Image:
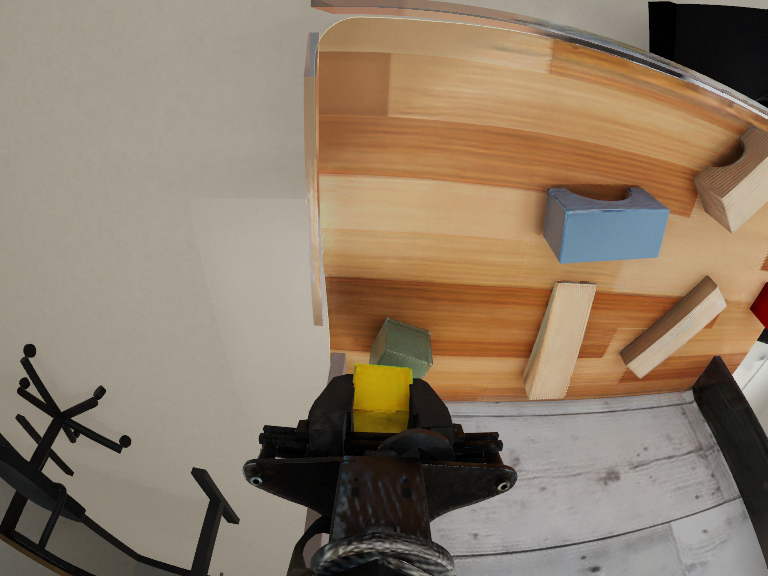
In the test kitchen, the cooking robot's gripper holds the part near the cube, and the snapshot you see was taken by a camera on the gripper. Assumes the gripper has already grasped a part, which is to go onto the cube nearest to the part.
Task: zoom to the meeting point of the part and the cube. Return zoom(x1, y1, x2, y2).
zoom(260, 260, 460, 460)
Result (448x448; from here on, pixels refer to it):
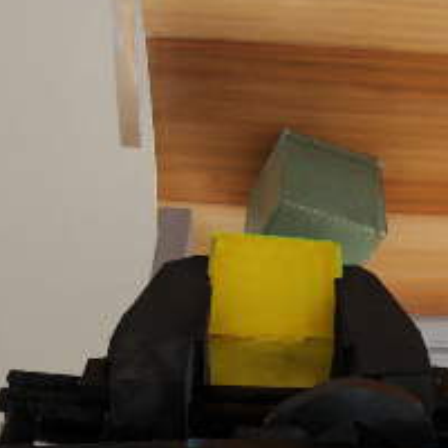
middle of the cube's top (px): [312, 254]
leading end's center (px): [269, 275]
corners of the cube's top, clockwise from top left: [280, 201], [389, 234], [340, 300], [238, 271]
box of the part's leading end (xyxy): [203, 227, 341, 317]
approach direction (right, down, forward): [0.03, -0.58, 0.81]
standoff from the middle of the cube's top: 22 mm
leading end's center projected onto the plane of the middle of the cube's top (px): [272, 209]
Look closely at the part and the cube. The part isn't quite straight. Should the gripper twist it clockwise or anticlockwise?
clockwise
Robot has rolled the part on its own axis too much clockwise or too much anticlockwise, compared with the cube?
anticlockwise
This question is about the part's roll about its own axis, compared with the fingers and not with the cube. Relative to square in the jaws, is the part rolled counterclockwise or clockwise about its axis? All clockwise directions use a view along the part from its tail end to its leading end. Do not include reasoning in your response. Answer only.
clockwise
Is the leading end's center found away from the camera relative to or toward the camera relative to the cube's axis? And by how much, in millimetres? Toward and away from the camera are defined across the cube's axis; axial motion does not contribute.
16 mm toward
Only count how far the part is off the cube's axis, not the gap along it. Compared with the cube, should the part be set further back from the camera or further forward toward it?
Further back
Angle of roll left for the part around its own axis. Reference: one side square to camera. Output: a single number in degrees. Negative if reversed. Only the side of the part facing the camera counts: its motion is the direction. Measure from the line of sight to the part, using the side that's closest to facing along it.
-6
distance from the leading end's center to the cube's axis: 19 mm
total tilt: 1 deg
